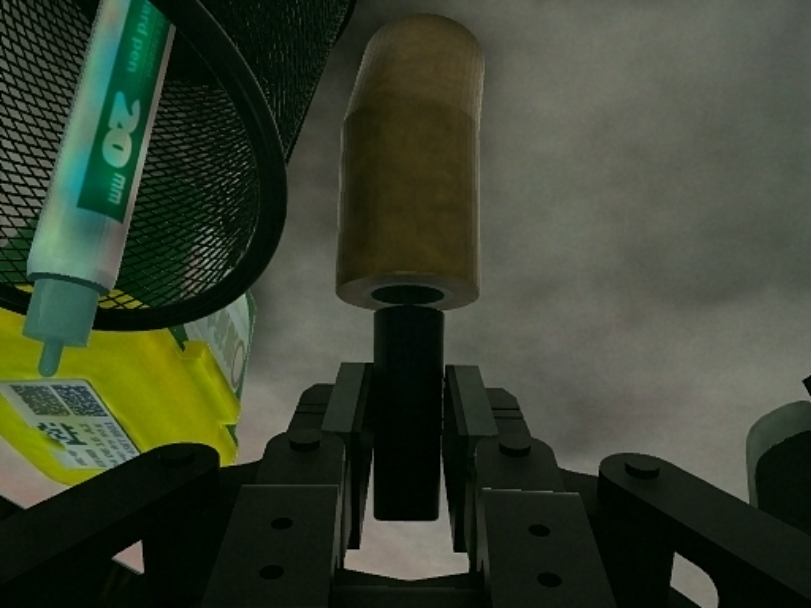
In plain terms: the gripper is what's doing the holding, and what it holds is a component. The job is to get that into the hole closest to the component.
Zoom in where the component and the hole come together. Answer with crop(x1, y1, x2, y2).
crop(290, 180, 710, 600)
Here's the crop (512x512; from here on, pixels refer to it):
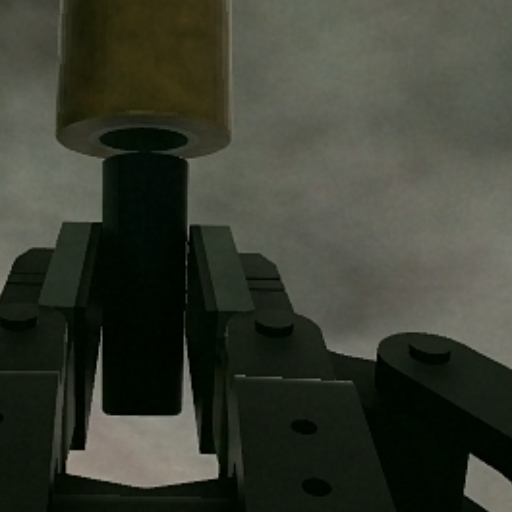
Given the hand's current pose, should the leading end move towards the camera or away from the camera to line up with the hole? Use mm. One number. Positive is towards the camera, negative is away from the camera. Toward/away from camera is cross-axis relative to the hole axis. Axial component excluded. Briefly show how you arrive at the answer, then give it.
Leading end at (145, 163), hole at (143, 140)
Gap along the axis ≈ 7.0 mm
Pushed straight in, it lands at (146, 126)
Its miss has a component of 14.3 px towards the camera
Scale that way ≈ 1.48 px/mm
Offset = 14.3 / 1.48 = 9.7 mm
Answer: -9.7
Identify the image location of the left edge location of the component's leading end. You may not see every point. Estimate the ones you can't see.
(101, 162)
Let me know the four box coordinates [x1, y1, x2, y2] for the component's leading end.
[101, 152, 189, 173]
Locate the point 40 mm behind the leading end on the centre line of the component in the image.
(142, 393)
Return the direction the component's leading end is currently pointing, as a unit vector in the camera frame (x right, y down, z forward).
[0.02, -0.97, 0.26]
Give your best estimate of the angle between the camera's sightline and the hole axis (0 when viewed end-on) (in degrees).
74°
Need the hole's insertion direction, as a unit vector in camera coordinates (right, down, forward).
[0.01, -0.97, 0.26]
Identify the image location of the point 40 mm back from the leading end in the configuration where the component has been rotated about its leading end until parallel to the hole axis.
(142, 393)
